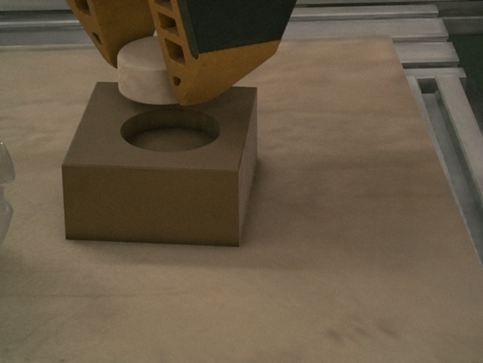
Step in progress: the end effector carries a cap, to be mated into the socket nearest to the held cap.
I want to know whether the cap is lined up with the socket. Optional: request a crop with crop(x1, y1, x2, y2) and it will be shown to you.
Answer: crop(60, 20, 240, 200)
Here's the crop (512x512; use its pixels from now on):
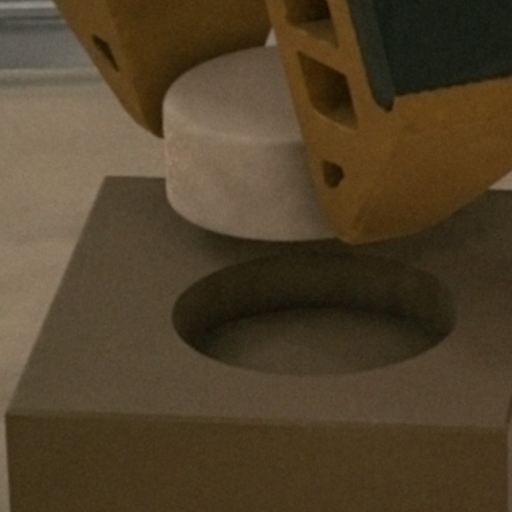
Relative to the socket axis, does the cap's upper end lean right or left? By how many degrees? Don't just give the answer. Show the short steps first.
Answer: Lower end at (303, 185)
10 mm back along its center line: (299, 115)
If it were straight, that would be at (301, 115)
The difference has a component of 2.5 px left
At about 7.65 px/mm, that's 2.5 / 7.65 = 0.3 mm
Its upper end leans asin(0.3 / 10) = 2° that way, so its lower end points right
=> left, 2 deg
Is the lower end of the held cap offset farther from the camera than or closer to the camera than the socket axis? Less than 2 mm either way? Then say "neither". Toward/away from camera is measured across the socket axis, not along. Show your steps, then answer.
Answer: Lower end at (303, 185), socket at (315, 312)
Gap along the axis ≈ 5.8 mm
Pushed straight in, it lands at (304, 225)
Its miss has a component of 86.7 px farther from the camera
Scale that way ≈ 3.25 px/mm
Offset = 86.7 / 3.25 = 26.7 mm
=> farther
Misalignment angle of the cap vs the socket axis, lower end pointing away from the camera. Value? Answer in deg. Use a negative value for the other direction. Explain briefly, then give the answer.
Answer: If it were straight, the cap would be seen about 66° from end-on
It's seen about 67° from end-on
Its upper end leans 67 - 66 = 1° farther from the camera, so its lower end points closer to the camera
=> -1
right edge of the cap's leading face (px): (439, 178)
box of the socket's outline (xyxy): [172, 251, 460, 376]
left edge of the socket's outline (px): (171, 315)
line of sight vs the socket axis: 65 deg
